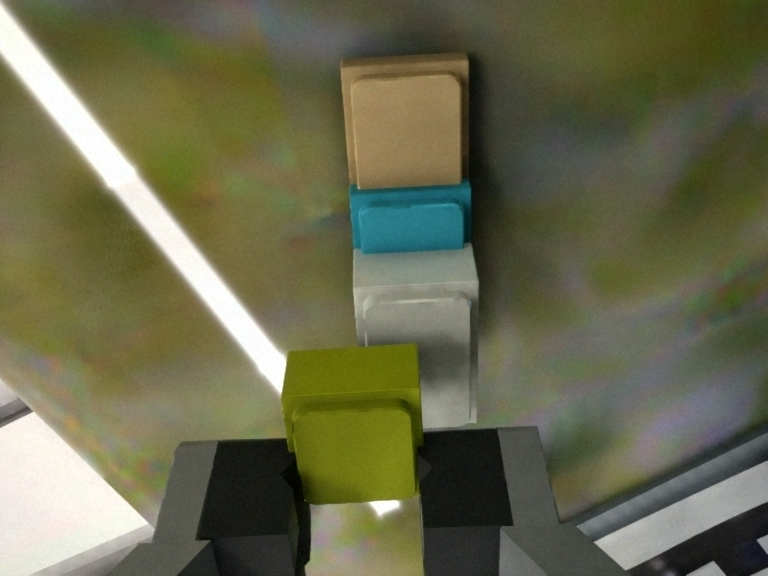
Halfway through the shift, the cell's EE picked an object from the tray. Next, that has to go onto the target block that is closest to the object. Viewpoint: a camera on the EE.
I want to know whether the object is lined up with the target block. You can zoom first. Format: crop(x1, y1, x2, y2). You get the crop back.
crop(170, 130, 540, 500)
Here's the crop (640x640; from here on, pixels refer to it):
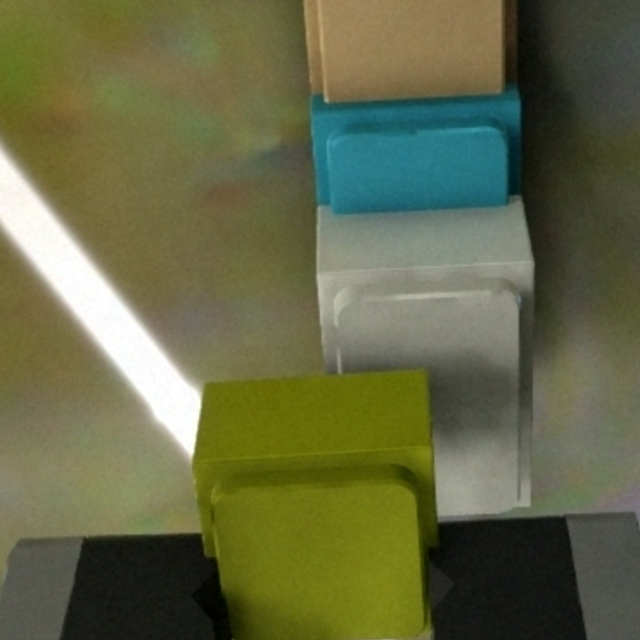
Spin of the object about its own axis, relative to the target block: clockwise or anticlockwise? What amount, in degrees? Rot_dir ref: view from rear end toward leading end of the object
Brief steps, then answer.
Across its leading end, its midline runs from (216, 472) to (432, 459)
Matched to the target block, that would run from (215, 471) to (432, 461)
So it's rolled about 1° anticlockwise
So: Anticlockwise, 1°
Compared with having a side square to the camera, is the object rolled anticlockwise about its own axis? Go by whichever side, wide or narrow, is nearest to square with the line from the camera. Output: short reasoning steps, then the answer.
Across its leading end, its midline runs from (216, 472) to (432, 459)
Square to the camera, that would run from (215, 463) to (432, 468)
So it's rolled about 6° anticlockwise
So: Yes
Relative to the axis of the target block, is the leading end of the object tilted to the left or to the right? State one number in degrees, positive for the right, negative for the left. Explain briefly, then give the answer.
Leading end at (324, 466)
10 mm back along its center line: (321, 554)
If it were straight, that would be at (323, 564)
The difference has a component of 1.1 px to the left
At about 14.89 px/mm, that's 1.1 / 14.89 = 0.1 mm
Its rear end leans asin(0.1 / 10) = 1° that way, so its leading end points to the right
So: 1
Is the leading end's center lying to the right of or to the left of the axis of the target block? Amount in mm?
Left, 8.1 mm
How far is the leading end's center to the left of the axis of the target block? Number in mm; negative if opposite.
8.1
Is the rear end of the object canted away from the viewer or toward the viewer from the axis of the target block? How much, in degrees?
Toward, 5°
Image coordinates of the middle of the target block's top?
(431, 412)
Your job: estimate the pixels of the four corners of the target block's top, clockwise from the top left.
(331, 299), (523, 289), (521, 514), (349, 523)
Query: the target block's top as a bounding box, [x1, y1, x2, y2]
[331, 289, 523, 523]
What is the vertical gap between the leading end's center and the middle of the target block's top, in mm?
5.5 mm
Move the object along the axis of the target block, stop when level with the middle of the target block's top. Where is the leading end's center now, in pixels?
(324, 418)
